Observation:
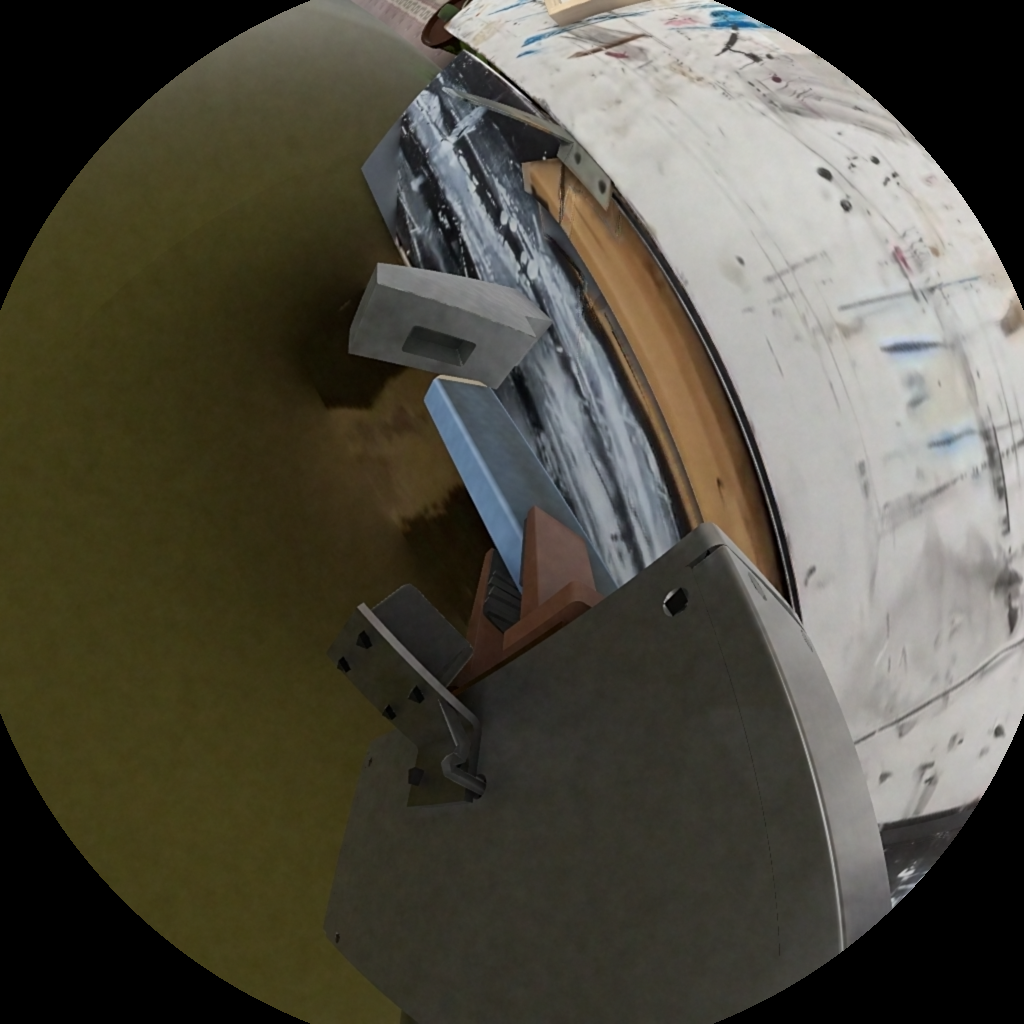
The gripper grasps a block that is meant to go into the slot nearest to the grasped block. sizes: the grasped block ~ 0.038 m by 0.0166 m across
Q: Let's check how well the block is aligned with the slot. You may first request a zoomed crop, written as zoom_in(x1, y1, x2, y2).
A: zoom_in(300, 240, 630, 570)
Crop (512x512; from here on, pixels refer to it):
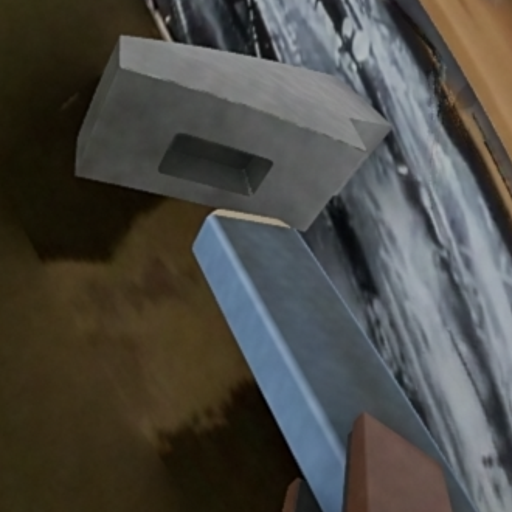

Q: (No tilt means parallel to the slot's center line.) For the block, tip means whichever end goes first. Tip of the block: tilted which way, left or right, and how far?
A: 11° to the left

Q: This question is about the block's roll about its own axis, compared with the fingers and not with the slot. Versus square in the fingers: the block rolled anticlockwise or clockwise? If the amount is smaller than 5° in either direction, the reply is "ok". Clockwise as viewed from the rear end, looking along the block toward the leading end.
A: Anticlockwise

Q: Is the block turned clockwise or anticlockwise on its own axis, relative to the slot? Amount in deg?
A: 0°

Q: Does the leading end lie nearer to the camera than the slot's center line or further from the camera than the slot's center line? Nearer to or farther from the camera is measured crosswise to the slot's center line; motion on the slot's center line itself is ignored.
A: Further

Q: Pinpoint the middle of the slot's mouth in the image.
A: (216, 165)

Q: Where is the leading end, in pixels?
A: (241, 231)

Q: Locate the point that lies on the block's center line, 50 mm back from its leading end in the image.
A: (297, 327)

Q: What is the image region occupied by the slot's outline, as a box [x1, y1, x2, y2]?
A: [155, 131, 275, 197]

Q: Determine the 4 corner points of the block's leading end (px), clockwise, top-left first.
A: (211, 207), (285, 221), (267, 252), (194, 242)

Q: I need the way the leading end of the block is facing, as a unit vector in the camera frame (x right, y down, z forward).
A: [-0.44, -0.79, 0.43]

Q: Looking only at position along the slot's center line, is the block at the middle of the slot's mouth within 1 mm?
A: No

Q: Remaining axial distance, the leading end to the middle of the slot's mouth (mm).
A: 20.2 mm

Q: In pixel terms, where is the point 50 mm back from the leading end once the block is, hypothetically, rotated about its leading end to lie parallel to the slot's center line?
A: (268, 338)

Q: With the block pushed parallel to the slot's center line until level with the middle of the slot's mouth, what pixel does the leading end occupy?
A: (232, 196)

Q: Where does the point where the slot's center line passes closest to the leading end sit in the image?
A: (224, 199)
